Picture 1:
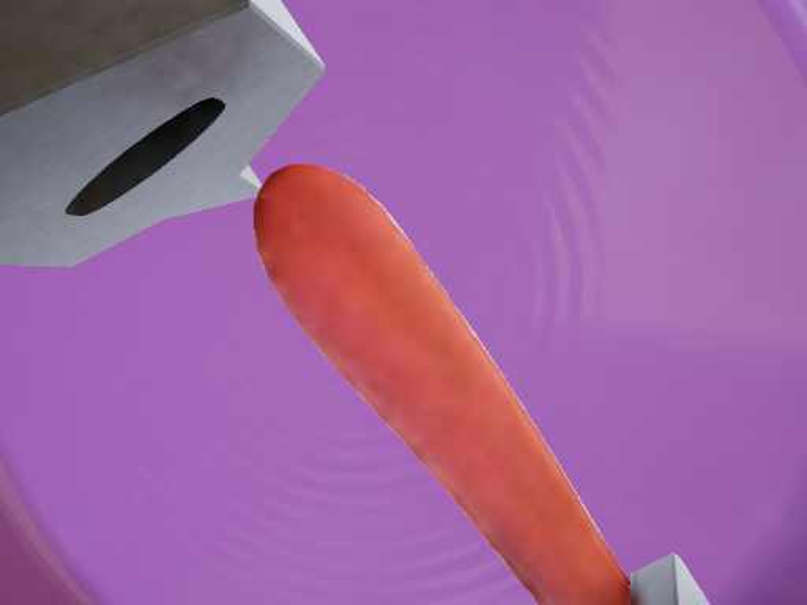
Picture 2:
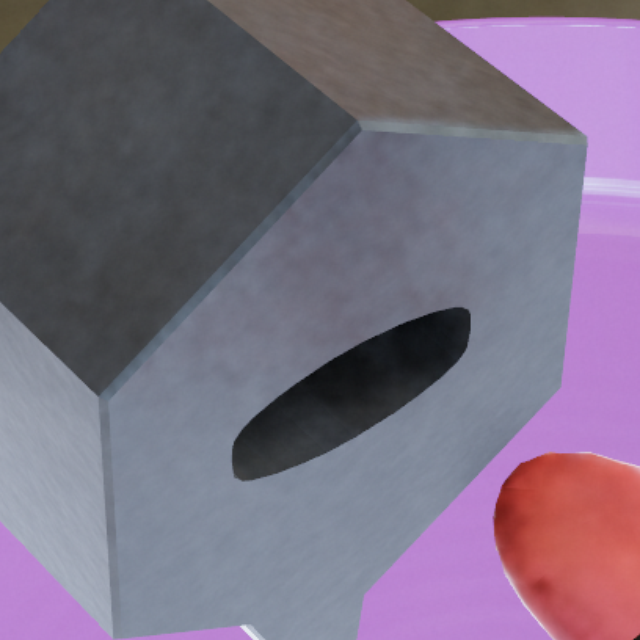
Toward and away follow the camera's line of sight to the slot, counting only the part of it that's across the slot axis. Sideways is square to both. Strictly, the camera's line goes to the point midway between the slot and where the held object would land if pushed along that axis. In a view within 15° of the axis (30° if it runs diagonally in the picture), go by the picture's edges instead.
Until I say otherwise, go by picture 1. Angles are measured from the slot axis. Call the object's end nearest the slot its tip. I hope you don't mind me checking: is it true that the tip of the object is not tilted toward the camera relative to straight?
No
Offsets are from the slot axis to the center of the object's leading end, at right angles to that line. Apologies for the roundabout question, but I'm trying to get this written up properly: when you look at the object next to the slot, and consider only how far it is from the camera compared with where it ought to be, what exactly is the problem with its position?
It's too far from the camera
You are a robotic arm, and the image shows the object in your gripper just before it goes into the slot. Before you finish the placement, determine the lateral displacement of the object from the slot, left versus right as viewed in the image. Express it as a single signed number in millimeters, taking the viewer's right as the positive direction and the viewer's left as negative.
+13.0 mm
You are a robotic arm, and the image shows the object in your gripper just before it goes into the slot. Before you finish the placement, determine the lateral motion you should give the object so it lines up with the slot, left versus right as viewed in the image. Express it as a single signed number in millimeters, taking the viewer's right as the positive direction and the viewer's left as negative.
-13.0 mm
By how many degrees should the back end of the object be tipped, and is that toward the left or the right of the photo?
1.6°, toward the left.
